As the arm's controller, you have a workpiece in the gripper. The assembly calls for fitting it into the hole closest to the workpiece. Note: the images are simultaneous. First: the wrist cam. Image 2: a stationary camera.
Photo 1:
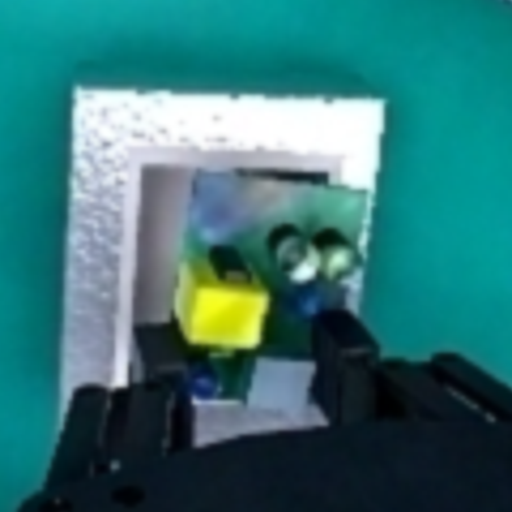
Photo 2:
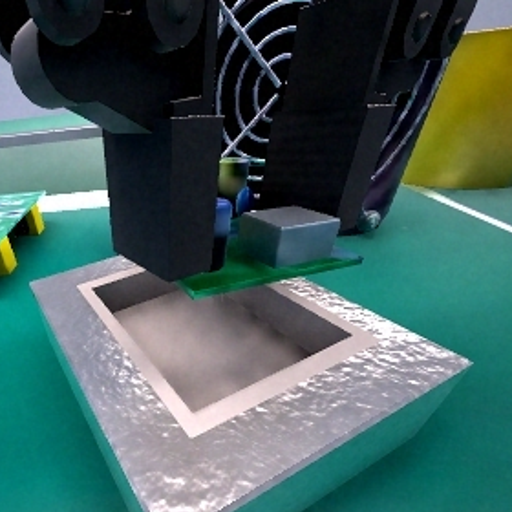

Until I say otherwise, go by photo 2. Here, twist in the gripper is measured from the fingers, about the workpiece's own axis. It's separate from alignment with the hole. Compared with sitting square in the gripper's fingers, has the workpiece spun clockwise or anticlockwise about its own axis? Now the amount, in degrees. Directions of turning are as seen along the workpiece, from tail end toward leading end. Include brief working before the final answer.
Across its leading end, its midline runs from (139, 252) to (277, 230)
Square in the fingers, that would run from (146, 257) to (267, 227)
So it's rolled about 10° clockwise
=> Clockwise, 10°

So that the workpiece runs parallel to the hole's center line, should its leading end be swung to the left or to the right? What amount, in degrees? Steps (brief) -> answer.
Leading end at (212, 240)
10 mm back along its center line: (217, 193)
If it were straight, that would be at (215, 194)
The difference has a component of 2.2 px to the right
At about 4.85 px/mm, that's 2.2 / 4.85 = 0.5 mm
Its tail end leans asin(0.5 / 10) = 3° that way, so its leading end points to the left
=> Right, 3°

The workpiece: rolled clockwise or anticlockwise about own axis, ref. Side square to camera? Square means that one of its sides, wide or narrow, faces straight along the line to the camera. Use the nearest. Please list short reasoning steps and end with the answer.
Across its leading end, its midline runs from (139, 252) to (277, 230)
Square to the camera, that would run from (136, 238) to (296, 243)
So it's rolled about 33° anticlockwise
=> Anticlockwise

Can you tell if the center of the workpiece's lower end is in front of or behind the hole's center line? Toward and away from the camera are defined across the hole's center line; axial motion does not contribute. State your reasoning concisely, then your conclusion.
Photo 2: leading end at (212, 240), hole at (201, 308)
Photo 1: leading end at (261, 293), hole at (226, 282)
Let g be the gap along the axis, d the offset away from photo 2's camera, and s the offset to the right in photo 2
s ≈ 1.8 mm
In photo 2 it looks 15.5 mm out along the axis: 0.83 g + 0.56 d - 0.01 s = 15.5
In photo 1 it looks 6.3 mm across the axis (right is positive): 0.83 d + 0.56 s = 6.3
Solving: g = 14.4 mm, d = 6.4 mm
=> Behind

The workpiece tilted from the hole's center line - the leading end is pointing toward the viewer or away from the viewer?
Toward

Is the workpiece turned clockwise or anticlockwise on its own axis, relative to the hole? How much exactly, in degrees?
Clockwise, 6°
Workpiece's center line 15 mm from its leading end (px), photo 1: (279, 323)
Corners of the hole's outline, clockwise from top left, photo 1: (141, 163), (329, 171), (302, 389), (126, 385)
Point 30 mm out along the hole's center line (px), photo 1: (242, 346)
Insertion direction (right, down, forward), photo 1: [0.01, -0.20, 0.98]
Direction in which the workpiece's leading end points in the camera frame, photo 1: [-0.08, -0.16, 0.98]
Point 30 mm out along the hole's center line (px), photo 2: (207, 172)
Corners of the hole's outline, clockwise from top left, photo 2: (91, 288), (206, 251), (353, 335), (192, 413)
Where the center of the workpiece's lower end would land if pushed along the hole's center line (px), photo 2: (209, 294)
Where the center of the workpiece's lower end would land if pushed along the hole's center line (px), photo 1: (252, 266)

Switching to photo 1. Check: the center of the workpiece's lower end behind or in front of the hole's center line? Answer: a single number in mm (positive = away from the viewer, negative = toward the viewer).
-1.9
